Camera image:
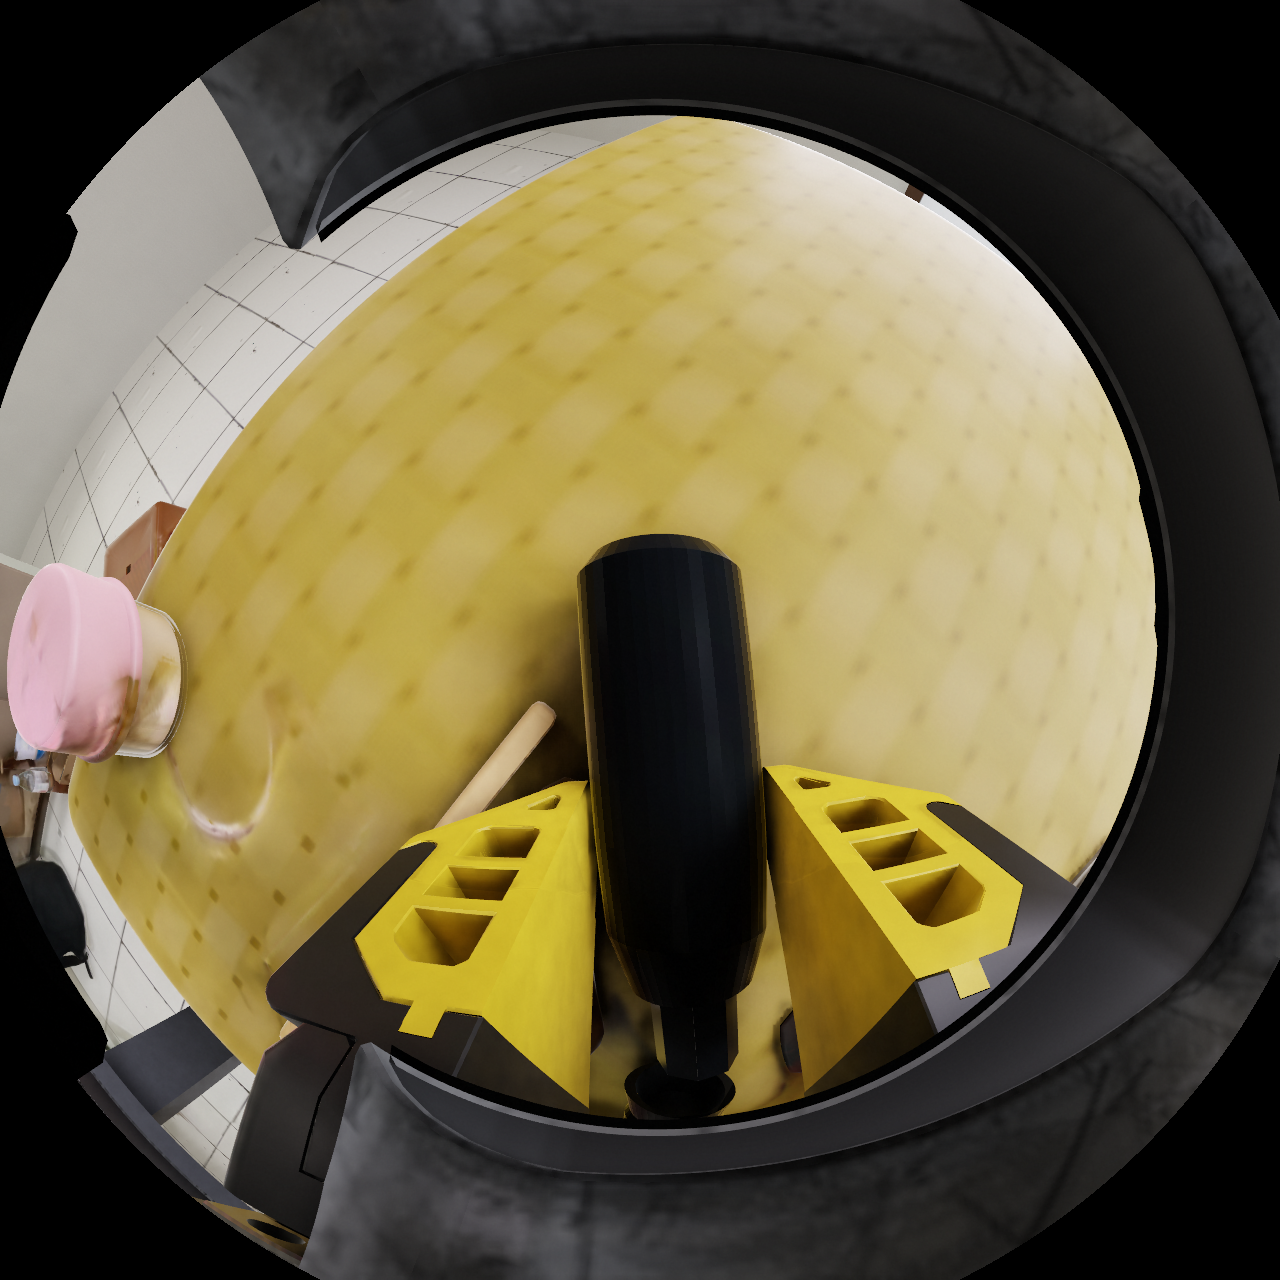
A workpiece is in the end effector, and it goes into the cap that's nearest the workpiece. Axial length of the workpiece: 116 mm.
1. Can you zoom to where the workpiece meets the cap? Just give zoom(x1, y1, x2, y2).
zoom(540, 810, 910, 1180)
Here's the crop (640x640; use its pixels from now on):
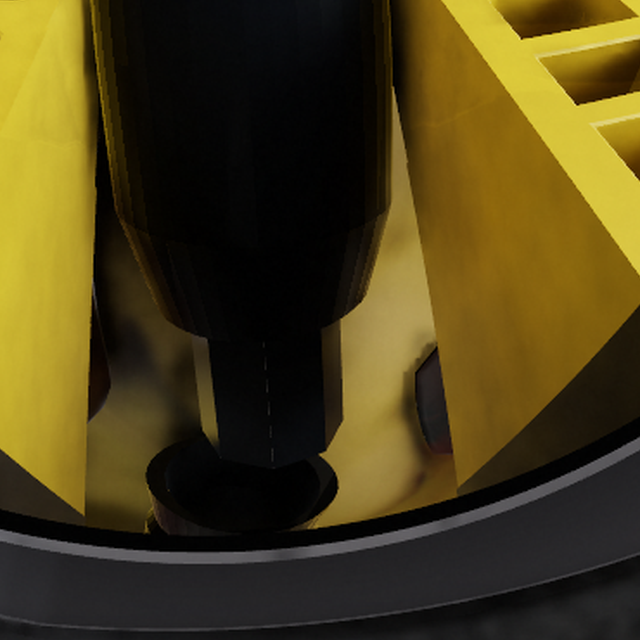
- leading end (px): x=272, y=427
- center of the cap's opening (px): x=243, y=480
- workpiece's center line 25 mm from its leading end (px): x=264, y=283
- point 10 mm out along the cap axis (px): x=253, y=430
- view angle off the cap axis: 49 deg
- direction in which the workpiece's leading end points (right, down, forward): [0.08, 0.98, -0.16]
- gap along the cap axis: 9.3 mm
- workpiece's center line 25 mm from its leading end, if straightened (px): x=301, y=280

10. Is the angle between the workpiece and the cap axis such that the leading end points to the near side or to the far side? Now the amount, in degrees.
3 deg to the far side

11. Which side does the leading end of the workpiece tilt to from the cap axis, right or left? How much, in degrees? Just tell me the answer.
11 deg right

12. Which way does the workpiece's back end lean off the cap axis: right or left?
left

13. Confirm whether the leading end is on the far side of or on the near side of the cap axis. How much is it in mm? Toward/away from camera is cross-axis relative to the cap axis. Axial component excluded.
2.4 mm to the far side

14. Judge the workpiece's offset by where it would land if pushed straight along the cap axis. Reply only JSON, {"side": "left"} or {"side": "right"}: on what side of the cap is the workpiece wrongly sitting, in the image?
{"side": "right"}
